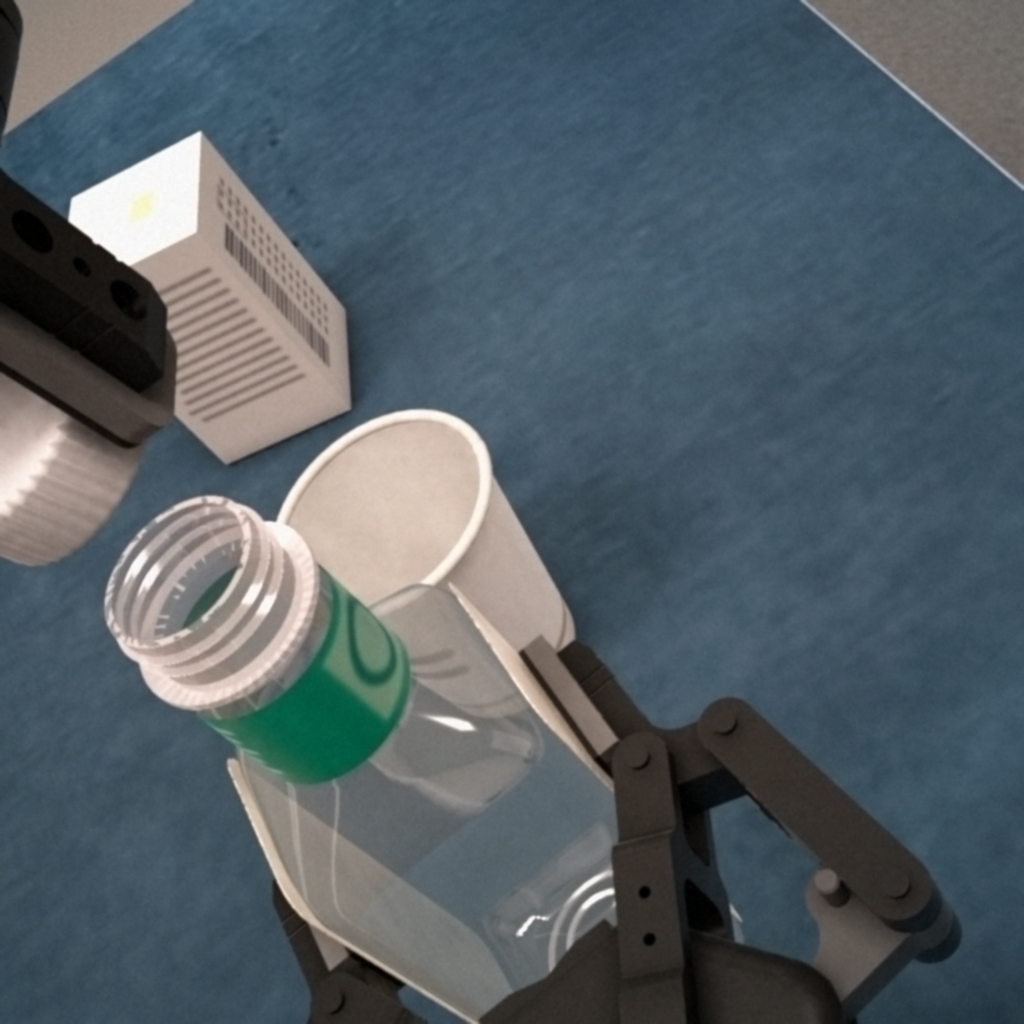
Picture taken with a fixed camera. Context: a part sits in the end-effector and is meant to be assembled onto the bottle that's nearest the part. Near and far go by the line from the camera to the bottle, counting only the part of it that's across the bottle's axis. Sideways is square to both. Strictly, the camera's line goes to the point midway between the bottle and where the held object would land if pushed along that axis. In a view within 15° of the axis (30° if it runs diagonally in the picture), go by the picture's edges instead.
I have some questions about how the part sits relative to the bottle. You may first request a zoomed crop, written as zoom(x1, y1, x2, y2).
zoom(0, 160, 540, 700)
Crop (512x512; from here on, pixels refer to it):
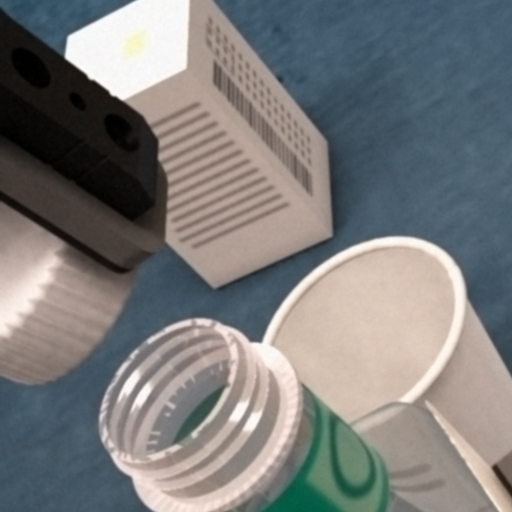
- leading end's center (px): [69, 279]
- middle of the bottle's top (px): [167, 388]
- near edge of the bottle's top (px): [208, 424]
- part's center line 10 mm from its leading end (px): [17, 254]
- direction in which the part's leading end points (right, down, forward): [0.59, 0.35, 0.72]
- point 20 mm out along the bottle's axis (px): [95, 327]
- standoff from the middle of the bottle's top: 31.6 mm
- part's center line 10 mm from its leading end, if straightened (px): [27, 242]
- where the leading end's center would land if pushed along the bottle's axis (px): [185, 379]
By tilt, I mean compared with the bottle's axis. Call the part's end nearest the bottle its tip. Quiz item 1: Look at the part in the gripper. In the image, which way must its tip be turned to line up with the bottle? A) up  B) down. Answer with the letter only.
B
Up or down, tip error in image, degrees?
Up 14°
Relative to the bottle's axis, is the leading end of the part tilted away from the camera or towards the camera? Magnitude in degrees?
towards, 1 degree
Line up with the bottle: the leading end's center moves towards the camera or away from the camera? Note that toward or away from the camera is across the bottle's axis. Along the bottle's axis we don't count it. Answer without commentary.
away
